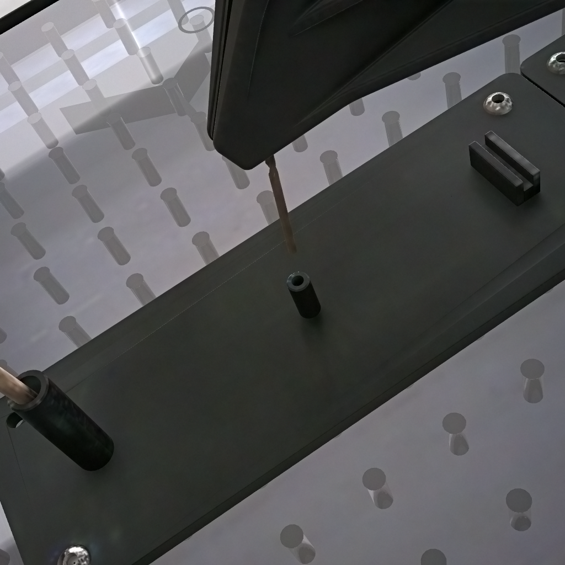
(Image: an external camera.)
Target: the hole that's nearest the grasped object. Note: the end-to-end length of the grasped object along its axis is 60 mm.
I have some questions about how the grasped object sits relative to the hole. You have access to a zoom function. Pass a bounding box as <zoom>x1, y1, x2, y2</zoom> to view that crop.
<zoom>230, 170, 360, 300</zoom>
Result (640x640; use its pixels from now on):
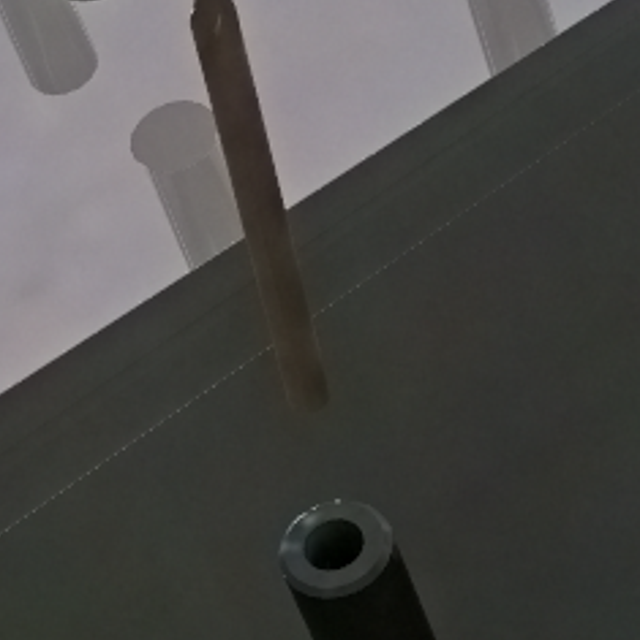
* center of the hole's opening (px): (333, 544)
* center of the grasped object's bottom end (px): (309, 398)
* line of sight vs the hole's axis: 37°
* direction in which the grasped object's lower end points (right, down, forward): [0.16, 0.56, 0.81]
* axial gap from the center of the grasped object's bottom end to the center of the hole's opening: 10.7 mm
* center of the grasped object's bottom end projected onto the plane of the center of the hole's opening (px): (356, 510)
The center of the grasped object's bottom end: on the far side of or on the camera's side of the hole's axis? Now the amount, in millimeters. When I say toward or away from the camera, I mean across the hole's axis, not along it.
far side, 1.5 mm
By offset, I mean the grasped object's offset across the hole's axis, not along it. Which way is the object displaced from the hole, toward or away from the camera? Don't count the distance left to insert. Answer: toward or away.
away
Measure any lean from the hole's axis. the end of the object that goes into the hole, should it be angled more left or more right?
right
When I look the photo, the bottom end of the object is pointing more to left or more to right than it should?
left
